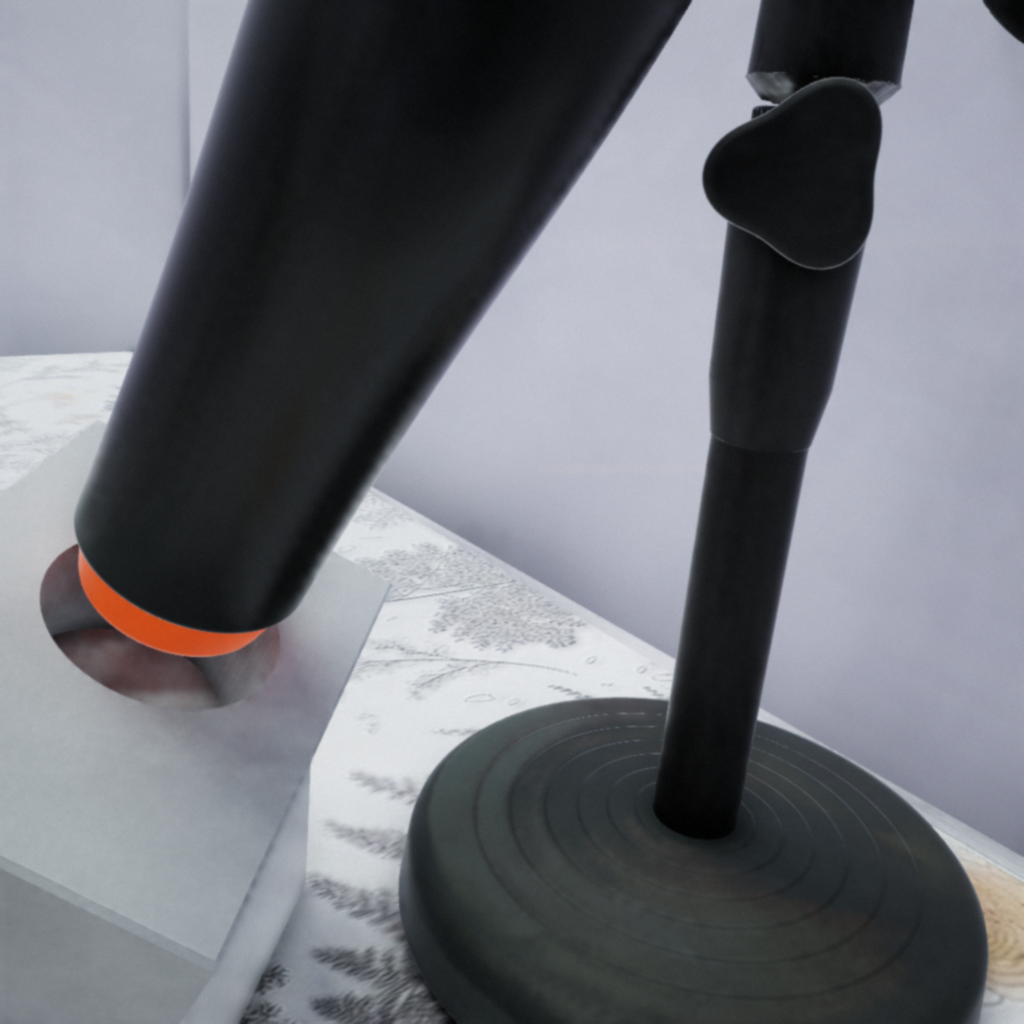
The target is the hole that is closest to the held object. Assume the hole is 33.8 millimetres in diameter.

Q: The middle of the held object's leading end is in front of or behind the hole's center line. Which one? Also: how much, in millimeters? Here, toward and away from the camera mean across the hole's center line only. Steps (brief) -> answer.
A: Leading end at (173, 593), hole at (167, 615)
Gap along the axis ≈ 2.4 mm
Pushed straight in, it lands at (167, 605)
Its miss has a component of 9.7 px away from the viewer
Scale that way ≈ 4.77 px/mm
Offset = 9.7 / 4.77 = 2.0 mm
Final answer: behind, 2.0 mm

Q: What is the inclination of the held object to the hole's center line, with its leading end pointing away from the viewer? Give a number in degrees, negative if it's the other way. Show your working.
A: Leading end at (173, 593)
50 mm back along its center line: (318, 297)
If it were straight, that would be at (316, 300)
The difference has a component of 3.7 px away from the viewer
At about 3.27 px/mm, that's 3.7 / 3.27 = 1.1 mm
Its tail end leans asin(1.1 / 50) = 1° that way, so its leading end points toward the viewer
Final answer: -1

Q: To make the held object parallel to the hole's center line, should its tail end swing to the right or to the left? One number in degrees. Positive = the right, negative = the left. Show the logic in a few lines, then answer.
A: Leading end at (173, 593)
50 mm back along its center line: (318, 297)
If it were straight, that would be at (316, 300)
The difference has a component of 0.8 px to the right
At about 8.65 px/mm, that's 0.8 / 8.65 = 0.1 mm
Its tail end leans asin(0.1 / 50) = 0° that way
Final answer: 0
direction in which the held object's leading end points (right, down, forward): [-0.50, 0.75, 0.44]
